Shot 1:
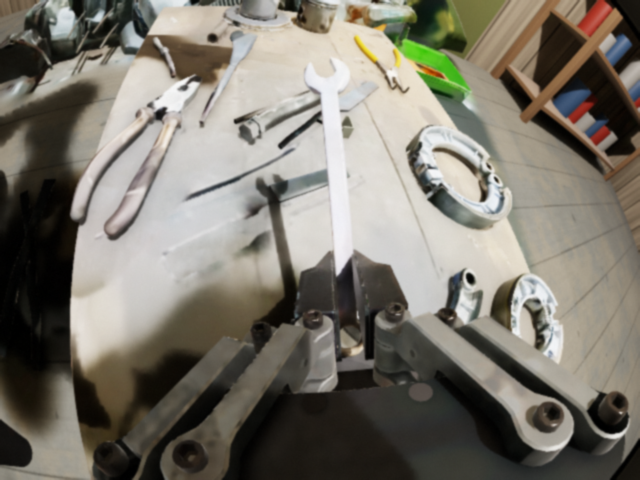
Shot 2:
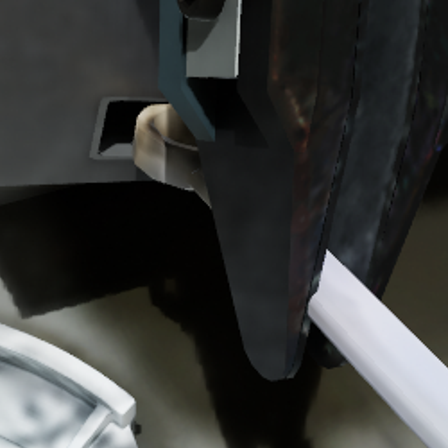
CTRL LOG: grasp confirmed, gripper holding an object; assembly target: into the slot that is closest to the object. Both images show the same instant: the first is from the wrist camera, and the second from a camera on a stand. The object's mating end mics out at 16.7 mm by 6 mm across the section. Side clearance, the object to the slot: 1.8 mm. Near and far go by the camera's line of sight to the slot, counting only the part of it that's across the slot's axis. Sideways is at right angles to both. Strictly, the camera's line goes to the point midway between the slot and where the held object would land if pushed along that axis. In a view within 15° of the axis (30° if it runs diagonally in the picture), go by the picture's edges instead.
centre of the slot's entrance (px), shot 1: x=348, y=354
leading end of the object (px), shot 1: x=348, y=354
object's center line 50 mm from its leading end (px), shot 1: x=342, y=244
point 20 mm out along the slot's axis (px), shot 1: x=345, y=312
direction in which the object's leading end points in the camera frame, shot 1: [0.06, 1.00, -0.07]
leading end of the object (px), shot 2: x=164, y=119
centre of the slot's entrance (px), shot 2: x=160, y=129
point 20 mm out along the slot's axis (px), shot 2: x=226, y=198
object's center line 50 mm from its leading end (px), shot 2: x=359, y=322
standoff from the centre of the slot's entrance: 0.3 mm
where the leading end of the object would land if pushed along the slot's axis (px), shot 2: x=163, y=118
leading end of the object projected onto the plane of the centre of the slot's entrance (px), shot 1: x=348, y=355
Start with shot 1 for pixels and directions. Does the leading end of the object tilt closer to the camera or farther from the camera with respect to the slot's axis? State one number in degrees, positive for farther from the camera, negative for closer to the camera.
1
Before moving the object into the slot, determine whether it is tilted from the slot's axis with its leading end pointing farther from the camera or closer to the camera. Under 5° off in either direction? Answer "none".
none
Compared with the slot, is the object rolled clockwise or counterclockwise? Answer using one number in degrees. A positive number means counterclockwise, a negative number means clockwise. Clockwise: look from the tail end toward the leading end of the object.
3
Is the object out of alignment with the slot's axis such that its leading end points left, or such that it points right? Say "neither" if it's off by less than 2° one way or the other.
neither
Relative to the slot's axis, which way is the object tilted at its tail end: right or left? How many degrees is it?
right, 1°
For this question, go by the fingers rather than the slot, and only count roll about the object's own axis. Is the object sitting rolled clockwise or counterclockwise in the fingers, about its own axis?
counterclockwise
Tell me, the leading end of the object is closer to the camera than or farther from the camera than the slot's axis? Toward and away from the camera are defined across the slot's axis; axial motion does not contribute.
closer
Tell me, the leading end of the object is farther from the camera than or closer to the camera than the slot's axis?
closer
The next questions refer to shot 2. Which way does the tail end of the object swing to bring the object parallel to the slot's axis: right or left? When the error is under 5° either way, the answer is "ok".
ok
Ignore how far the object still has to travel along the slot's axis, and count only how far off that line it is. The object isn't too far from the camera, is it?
No, it isn't.
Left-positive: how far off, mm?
-1.5 mm
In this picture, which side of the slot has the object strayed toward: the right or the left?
It has strayed toward the right.
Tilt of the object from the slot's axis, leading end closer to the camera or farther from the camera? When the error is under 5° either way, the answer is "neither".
neither
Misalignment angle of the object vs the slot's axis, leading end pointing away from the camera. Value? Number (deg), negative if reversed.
1
